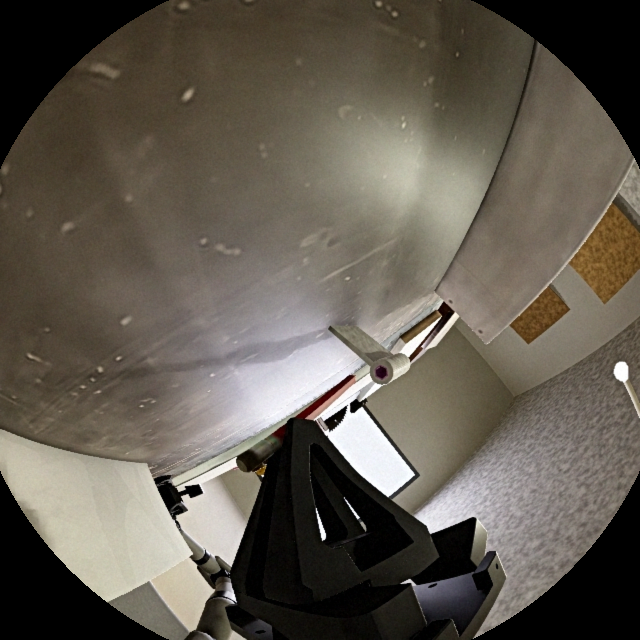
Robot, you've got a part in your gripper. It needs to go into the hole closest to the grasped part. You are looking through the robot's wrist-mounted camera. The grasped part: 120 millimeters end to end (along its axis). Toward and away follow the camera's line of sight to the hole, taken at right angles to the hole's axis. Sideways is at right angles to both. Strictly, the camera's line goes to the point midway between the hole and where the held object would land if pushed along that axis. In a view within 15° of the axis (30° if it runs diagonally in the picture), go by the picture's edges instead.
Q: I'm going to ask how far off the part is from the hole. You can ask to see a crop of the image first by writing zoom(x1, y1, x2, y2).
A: zoom(320, 320, 420, 420)
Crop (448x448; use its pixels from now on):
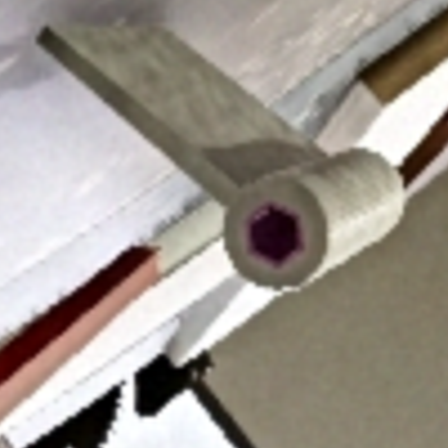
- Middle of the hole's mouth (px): (274, 234)
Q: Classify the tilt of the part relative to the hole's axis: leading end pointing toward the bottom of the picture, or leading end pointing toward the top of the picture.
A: Up
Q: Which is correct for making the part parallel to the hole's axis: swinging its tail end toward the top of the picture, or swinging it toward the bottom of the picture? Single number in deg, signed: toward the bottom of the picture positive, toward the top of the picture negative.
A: -10
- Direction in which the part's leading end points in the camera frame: [0.47, -0.11, 0.87]
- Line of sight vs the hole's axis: 24°
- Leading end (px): (159, 248)
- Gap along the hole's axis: 19.8 mm
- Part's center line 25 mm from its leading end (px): (101, 298)
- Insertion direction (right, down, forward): [0.59, 0.02, 0.81]
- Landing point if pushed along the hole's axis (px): (208, 229)
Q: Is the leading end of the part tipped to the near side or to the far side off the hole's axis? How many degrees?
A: 4° to the far side
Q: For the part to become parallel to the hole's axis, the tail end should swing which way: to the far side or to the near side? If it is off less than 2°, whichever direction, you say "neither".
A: Far side
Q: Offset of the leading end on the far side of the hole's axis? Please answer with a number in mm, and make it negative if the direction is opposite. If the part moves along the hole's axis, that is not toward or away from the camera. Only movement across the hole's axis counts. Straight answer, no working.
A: 12.1
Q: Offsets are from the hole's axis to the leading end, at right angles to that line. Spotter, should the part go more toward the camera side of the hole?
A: Yes
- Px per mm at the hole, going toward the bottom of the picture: 5.5
